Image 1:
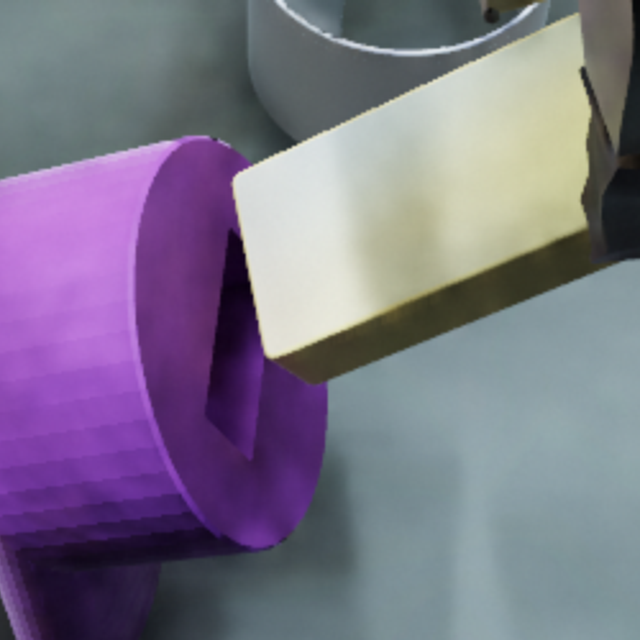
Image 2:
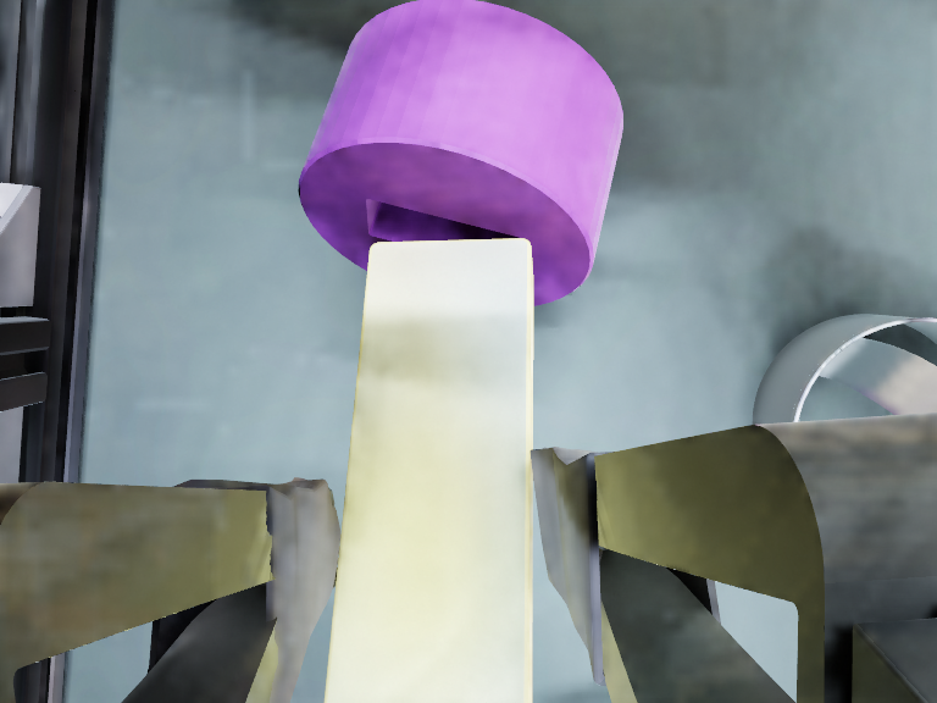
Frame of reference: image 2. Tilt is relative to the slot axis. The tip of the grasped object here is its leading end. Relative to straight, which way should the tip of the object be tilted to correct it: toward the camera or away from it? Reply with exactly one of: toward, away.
toward
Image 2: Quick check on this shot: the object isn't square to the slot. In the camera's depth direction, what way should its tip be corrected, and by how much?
Toward the camera, 6°
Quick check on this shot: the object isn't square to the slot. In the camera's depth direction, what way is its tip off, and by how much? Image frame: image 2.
Away from the camera, 6°
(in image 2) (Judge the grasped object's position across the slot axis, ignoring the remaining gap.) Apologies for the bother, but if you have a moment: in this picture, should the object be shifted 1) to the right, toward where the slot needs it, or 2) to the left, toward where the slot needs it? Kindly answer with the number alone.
2
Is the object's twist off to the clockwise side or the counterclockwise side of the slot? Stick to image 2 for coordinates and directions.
counterclockwise
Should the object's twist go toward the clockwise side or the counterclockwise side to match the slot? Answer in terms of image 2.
clockwise
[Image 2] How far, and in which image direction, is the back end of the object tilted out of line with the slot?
11° to the right
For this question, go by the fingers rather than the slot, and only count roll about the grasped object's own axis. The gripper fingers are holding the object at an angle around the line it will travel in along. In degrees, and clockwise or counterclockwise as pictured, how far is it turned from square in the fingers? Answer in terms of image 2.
5 degrees, counterclockwise
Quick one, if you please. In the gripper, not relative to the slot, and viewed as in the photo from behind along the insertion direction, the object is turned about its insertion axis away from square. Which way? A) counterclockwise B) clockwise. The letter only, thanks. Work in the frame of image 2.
A
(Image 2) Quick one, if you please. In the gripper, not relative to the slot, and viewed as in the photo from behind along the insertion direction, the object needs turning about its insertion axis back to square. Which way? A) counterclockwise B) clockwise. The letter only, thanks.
B
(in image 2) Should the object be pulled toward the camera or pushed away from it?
pushed
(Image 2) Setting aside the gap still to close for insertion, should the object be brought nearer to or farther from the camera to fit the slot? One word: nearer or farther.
farther
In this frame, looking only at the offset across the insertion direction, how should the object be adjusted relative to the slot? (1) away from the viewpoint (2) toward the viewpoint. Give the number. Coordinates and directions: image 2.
1
